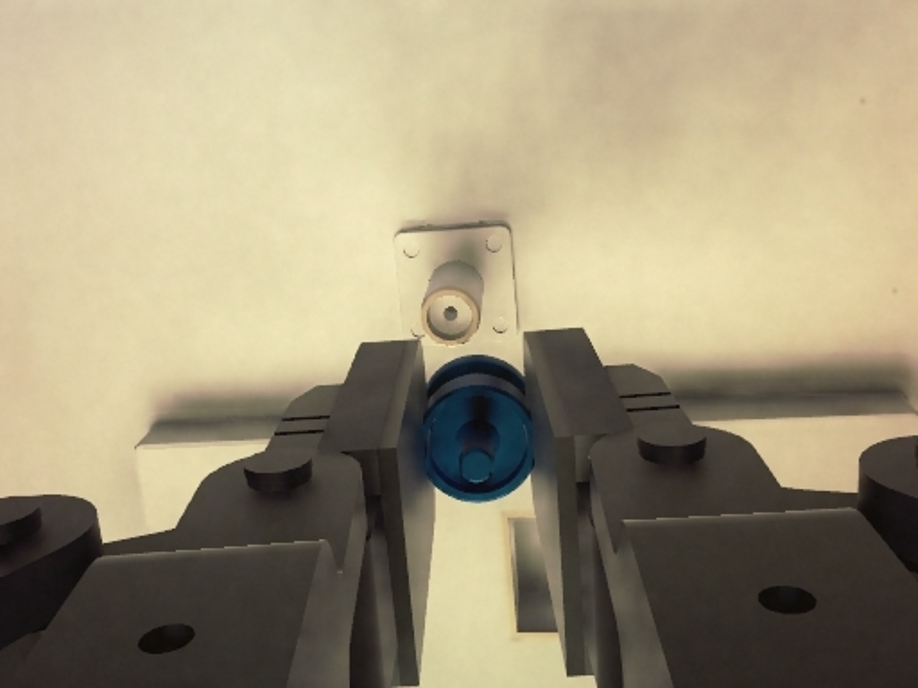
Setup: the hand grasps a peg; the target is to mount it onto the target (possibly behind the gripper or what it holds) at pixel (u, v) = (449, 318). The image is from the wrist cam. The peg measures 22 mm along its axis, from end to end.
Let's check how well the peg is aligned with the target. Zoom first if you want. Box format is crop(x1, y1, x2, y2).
crop(290, 240, 680, 630)
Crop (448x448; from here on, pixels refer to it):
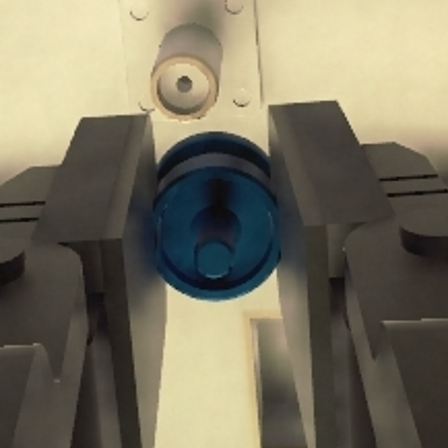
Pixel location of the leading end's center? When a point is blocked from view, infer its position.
(216, 192)
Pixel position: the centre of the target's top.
(182, 89)
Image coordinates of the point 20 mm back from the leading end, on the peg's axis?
(216, 251)
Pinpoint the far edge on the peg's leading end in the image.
(202, 253)
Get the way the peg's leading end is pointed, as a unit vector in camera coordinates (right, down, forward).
[0.02, -0.21, 0.98]
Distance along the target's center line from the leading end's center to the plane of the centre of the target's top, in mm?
13 mm
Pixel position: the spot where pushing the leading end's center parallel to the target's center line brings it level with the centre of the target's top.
(222, 151)
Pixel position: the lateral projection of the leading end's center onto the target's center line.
(172, 125)
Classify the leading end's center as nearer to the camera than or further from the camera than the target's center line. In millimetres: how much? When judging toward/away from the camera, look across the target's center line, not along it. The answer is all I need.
further, 6 mm
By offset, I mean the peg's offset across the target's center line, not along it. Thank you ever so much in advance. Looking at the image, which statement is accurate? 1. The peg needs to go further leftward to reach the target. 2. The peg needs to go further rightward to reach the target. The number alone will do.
1
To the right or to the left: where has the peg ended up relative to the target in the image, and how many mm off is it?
To the right, 6 mm
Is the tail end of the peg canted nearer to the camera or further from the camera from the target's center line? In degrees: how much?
nearer, 6.8 degrees
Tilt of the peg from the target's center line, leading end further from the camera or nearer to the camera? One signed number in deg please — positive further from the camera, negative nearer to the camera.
+6.8
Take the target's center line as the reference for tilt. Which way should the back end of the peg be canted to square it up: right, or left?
It should be canted left.
